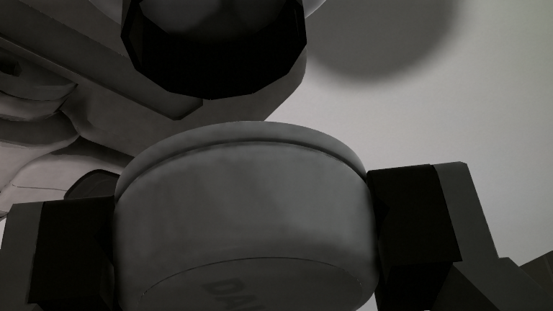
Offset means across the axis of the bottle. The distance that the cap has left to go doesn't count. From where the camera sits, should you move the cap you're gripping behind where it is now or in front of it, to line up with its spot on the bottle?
In front

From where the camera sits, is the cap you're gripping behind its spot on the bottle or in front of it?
Behind

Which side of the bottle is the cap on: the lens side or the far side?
the far side

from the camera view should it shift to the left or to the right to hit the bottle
to the left

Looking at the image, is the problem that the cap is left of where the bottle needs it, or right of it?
It's right of it.

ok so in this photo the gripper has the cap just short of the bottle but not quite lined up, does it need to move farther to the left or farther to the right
farther to the left
